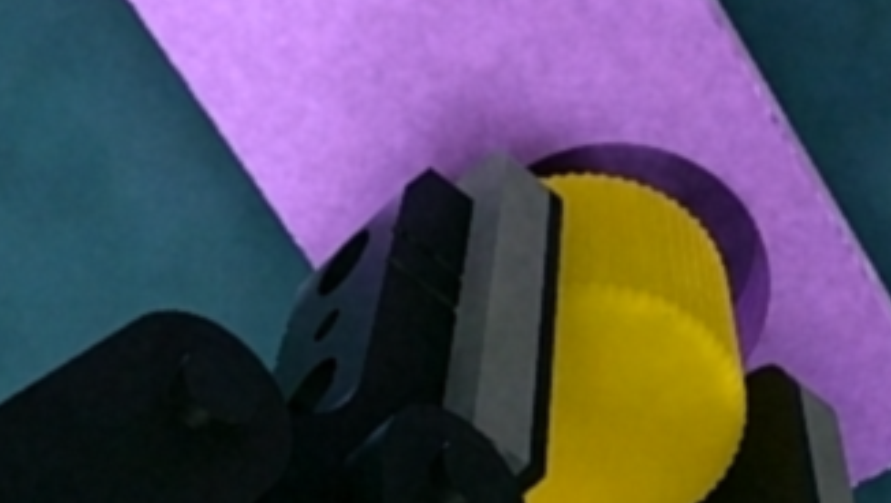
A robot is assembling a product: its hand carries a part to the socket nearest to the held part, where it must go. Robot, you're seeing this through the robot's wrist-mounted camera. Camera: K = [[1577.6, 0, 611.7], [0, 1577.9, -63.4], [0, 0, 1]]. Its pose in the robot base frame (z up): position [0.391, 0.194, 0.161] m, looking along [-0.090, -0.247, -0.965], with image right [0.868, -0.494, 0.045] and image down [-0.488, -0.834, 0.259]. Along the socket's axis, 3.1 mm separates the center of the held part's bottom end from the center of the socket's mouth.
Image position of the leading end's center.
(578, 298)
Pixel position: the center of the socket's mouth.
(611, 291)
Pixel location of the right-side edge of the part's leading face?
(727, 287)
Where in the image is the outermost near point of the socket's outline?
(601, 142)
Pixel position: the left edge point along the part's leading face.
(430, 309)
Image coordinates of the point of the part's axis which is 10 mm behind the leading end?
(581, 364)
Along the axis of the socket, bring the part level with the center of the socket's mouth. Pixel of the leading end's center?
(578, 283)
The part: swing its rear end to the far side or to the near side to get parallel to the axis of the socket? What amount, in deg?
9° to the near side
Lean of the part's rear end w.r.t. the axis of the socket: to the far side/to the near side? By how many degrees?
9° to the far side
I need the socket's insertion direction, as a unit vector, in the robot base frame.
[0.00, 0.00, -1.00]
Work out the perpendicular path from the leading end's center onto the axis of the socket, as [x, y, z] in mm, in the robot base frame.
[2.5, -2.5, 0.0]
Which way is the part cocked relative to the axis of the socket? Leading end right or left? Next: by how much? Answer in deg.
1° right
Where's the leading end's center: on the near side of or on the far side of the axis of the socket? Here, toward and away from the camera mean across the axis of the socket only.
Near side
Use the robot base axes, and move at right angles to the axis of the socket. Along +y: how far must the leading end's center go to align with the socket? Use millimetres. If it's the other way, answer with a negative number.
-2.5
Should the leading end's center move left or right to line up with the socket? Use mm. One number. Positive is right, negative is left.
3.4
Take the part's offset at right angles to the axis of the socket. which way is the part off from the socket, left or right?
left
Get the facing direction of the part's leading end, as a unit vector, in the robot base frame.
[0.08, 0.13, -0.99]
